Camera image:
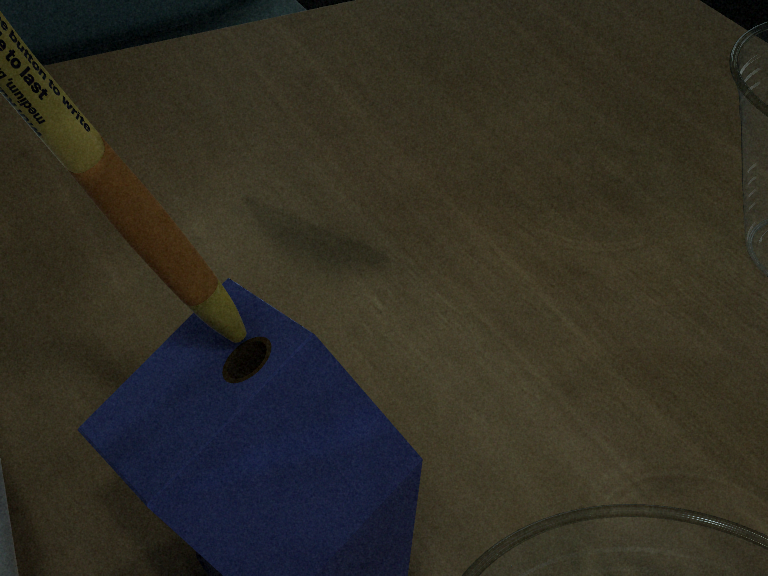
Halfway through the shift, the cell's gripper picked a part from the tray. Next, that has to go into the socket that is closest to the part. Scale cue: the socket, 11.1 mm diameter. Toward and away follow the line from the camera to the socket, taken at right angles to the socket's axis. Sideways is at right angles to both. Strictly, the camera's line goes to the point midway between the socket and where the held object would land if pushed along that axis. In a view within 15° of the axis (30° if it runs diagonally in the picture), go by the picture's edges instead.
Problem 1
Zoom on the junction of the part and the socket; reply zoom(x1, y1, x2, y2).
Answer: zoom(100, 220, 300, 420)
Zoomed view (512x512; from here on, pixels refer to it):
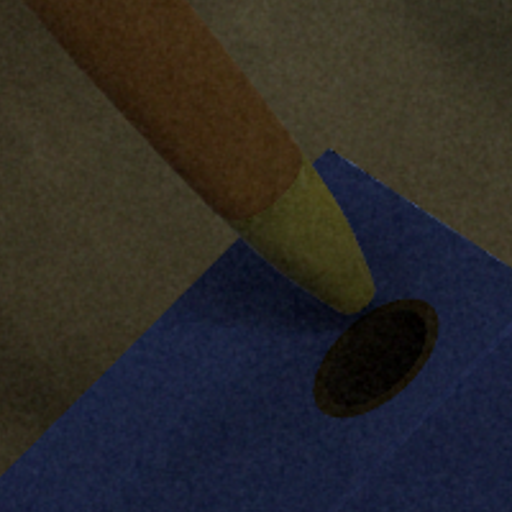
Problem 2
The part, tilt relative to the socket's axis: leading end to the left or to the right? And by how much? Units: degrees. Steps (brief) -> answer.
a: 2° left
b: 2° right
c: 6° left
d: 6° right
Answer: Leading end at x=358, y=299
30 mm back along its center line: x=169, y=75
If it were straight, that would be at x=159, y=82
The difference has a component of 11.4 px to the right
At about 11.61 px/mm, that's 11.4 / 11.61 = 1.0 mm
Its rear end leans asin(1.0 / 30) = 2° that way, so its leading end points to the left
So: a
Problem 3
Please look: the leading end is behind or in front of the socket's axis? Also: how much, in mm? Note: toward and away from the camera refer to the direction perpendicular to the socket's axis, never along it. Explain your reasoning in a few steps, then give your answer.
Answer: Leading end at x=358, y=299, socket at x=375, y=357
Gap along the axis ≈ 2.1 mm
Pushed straight in, it lands at x=371, y=313
Its miss has a component of 35.6 px away from the viewer
Scale that way ≈ 5.9 px/mm
Offset = 35.6 / 5.9 = 6.0 mm
So: behind, 6.0 mm
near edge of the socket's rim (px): x=398, y=382
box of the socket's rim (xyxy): [325, 310, 426, 405]
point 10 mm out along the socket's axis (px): x=311, y=288
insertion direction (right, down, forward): [0.51, 0.65, 0.56]
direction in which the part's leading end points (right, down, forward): [0.49, 0.67, 0.57]
